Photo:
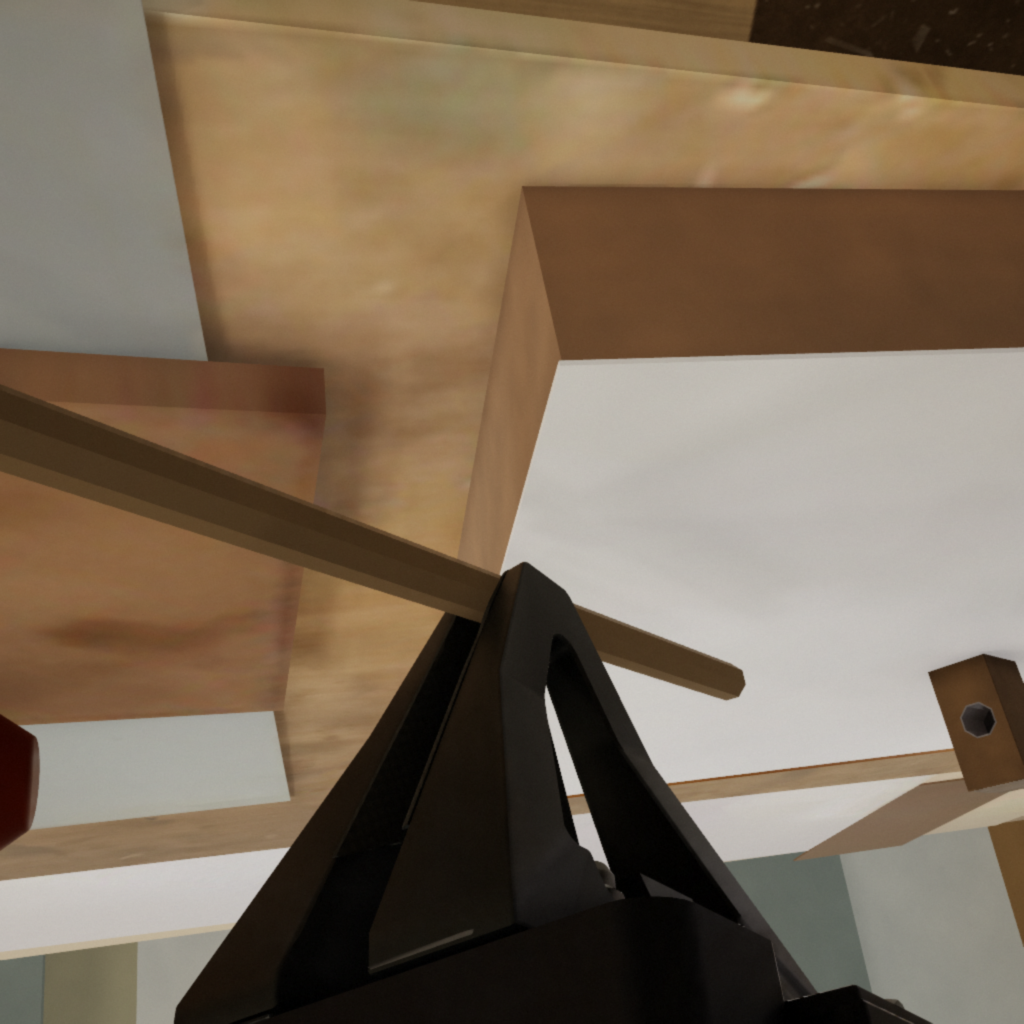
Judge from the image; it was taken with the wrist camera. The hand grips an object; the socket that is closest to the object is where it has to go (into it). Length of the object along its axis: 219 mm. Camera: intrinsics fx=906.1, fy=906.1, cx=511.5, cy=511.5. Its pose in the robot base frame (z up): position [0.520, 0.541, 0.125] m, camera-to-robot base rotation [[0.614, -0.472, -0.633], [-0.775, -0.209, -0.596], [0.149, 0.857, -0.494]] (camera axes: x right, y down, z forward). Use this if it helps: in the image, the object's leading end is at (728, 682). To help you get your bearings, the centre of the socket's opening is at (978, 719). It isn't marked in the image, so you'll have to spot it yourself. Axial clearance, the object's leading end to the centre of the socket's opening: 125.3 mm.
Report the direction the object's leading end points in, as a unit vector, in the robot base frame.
[-0.21, -0.98, -0.01]
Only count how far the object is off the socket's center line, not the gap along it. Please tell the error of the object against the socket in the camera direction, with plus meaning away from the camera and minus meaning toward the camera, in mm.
+3.2 mm
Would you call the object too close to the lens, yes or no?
No
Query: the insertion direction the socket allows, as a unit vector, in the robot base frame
[0.00, -1.00, 0.00]
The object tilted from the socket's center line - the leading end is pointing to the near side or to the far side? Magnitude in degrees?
Far side, 11°
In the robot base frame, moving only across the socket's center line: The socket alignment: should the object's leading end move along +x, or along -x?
+x
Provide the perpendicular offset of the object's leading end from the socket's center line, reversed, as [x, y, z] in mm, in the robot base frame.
[2.9, 0.0, 1.4]
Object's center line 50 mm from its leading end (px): (618, 643)
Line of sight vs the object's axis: 28°
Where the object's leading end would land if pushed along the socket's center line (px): (968, 718)
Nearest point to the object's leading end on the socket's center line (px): (739, 683)
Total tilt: 12°
